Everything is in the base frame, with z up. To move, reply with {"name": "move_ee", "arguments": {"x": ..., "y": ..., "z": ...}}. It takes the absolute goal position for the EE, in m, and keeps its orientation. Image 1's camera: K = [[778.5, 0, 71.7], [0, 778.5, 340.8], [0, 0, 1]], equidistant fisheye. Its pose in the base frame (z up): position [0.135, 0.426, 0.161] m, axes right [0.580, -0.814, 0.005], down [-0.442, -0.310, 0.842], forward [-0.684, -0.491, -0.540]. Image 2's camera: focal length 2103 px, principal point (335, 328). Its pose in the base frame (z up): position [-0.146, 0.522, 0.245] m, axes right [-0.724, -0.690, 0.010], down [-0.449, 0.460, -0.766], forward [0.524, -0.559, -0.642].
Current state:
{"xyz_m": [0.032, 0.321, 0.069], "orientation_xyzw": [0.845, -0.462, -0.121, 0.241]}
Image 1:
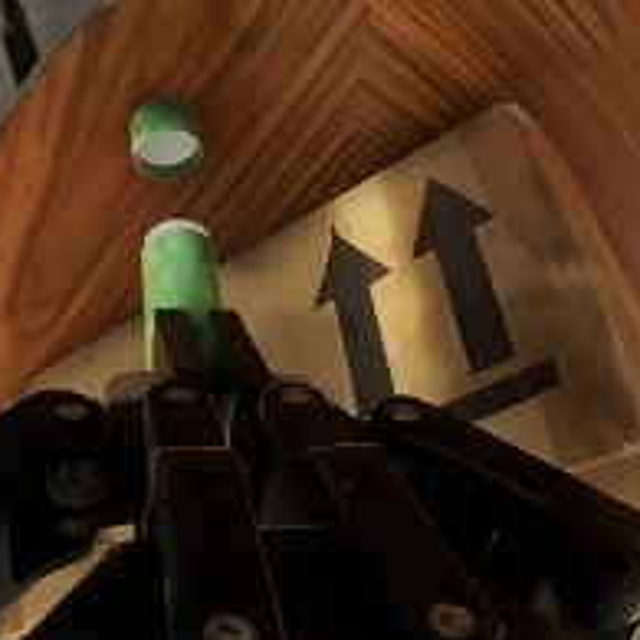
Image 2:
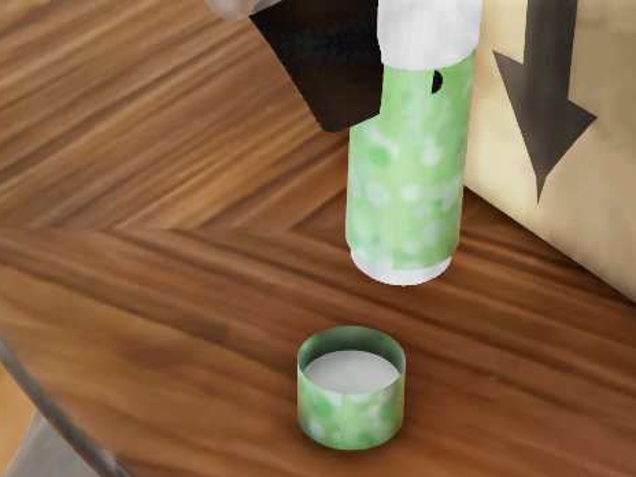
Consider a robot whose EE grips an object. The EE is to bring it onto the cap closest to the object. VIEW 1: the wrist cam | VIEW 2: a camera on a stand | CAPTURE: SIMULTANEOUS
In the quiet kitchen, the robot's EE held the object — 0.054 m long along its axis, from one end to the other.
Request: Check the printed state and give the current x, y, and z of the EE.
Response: [0.032, 0.321, 0.069]
